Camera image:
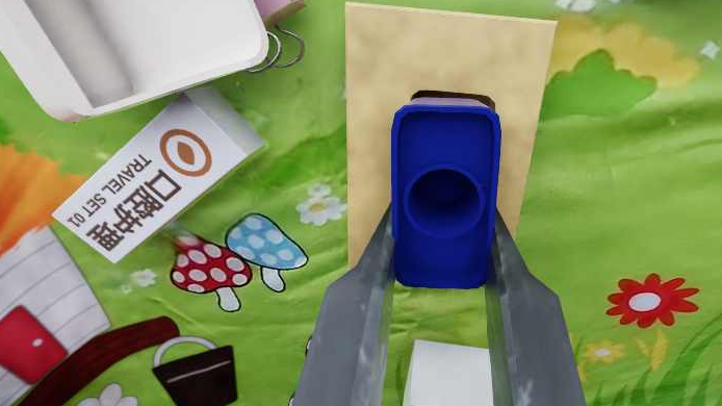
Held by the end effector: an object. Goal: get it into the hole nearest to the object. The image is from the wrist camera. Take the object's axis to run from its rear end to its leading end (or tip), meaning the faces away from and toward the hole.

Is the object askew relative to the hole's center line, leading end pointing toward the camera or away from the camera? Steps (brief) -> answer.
Leading end at (443, 171)
20 mm back along its center line: (443, 197)
If it were straight, that would be at (443, 202)
The difference has a component of 4.7 px toward the camera
At about 3.48 px/mm, that's 4.7 / 3.48 = 1.4 mm
Its rear end leans asin(1.4 / 20) = 4° that way, so its leading end points away from the camera
=> Away
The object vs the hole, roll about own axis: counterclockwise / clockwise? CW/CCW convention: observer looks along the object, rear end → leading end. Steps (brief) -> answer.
Across its leading end, its midline runs from (406, 170) to (480, 172)
Matched to the hole, that would run from (406, 168) to (480, 174)
So it's rolled about 3° counterclockwise
=> Counterclockwise
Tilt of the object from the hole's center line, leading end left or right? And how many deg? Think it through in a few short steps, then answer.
Leading end at (443, 171)
20 mm back along its center line: (443, 197)
If it were straight, that would be at (443, 202)
The difference has a component of 0.0 px right
At about 3.91 px/mm, that's 0.0 / 3.91 = 0.0 mm
Its rear end leans asin(0.0 / 20) = 0° that way
=> 0 deg
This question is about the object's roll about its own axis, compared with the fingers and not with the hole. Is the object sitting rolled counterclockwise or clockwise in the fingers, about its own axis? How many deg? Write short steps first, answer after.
Across its leading end, its midline runs from (406, 170) to (480, 172)
Square in the fingers, that would run from (406, 169) to (480, 173)
So it's rolled about 1° counterclockwise
=> 1 deg counterclockwise
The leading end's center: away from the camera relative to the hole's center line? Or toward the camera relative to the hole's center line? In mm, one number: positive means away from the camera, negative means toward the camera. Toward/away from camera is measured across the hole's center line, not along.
-0.3
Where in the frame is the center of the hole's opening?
(446, 170)
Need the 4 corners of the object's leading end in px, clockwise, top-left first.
(406, 96), (485, 98), (475, 237), (406, 235)
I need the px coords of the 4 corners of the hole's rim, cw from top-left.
(408, 88), (499, 96), (478, 239), (400, 233)
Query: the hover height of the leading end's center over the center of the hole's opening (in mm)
1.8
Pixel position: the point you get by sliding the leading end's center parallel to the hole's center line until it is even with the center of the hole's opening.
(443, 169)
